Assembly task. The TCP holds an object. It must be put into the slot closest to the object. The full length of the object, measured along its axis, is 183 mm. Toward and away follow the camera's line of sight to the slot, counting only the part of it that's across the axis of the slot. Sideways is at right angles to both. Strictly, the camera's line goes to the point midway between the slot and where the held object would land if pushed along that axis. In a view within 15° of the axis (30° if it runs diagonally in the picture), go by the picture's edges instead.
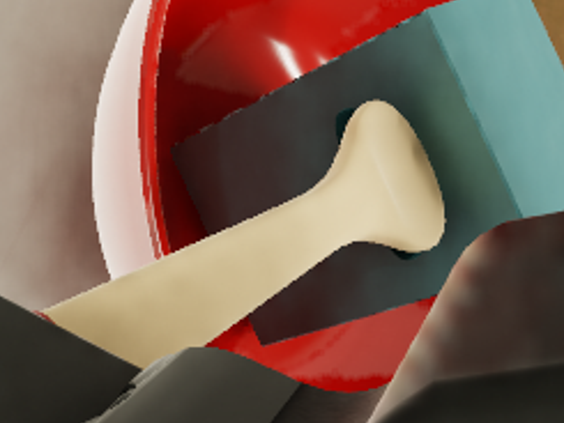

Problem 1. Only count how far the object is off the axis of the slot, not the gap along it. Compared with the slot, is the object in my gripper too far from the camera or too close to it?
It's too close to the camera.
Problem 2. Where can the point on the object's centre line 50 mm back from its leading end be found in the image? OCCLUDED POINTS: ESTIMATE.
[327, 217]
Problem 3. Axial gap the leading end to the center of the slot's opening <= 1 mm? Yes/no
Yes
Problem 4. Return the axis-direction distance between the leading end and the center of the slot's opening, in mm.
0 mm
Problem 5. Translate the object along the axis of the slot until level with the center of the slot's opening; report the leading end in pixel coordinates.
[423, 160]
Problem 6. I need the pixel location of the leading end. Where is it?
[422, 161]
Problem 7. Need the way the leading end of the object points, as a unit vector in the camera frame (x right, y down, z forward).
[0.42, -0.15, 0.90]
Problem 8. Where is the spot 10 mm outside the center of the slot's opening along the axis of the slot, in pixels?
[352, 199]
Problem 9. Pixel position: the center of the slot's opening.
[378, 184]
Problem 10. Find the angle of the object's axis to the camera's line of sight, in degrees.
20 degrees
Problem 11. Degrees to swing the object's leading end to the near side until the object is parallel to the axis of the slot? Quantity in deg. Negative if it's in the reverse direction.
14
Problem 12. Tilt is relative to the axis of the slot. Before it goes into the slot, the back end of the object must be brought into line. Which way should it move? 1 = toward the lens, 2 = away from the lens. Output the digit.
2
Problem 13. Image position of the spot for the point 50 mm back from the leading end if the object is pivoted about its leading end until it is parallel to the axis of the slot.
[270, 247]
